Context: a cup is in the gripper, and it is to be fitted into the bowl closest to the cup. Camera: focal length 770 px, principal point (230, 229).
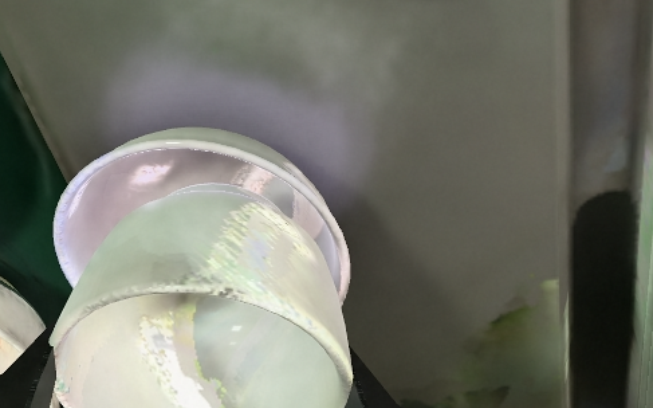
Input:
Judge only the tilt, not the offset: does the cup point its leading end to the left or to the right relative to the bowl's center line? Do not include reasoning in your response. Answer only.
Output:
left
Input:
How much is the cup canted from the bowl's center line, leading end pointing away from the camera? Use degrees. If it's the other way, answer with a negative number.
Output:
-1
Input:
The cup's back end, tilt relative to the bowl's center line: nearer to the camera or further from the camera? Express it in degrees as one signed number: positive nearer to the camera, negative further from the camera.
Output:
-1
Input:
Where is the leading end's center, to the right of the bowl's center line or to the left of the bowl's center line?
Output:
right
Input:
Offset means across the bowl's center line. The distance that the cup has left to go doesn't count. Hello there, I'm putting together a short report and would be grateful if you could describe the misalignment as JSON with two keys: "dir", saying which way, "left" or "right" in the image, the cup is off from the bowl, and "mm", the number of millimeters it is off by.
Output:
{"dir": "right", "mm": 4.1}
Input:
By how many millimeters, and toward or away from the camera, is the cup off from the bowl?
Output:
16.1 mm toward the camera.
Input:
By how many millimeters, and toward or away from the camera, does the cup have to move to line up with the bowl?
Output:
16.1 mm away from the camera.
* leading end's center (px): (219, 240)
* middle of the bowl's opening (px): (198, 266)
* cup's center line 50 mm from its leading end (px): (197, 391)
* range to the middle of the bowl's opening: 22.7 cm
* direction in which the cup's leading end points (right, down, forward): [0.09, -0.68, 0.73]
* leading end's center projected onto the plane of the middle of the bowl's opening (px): (222, 231)
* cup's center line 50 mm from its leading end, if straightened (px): (182, 386)
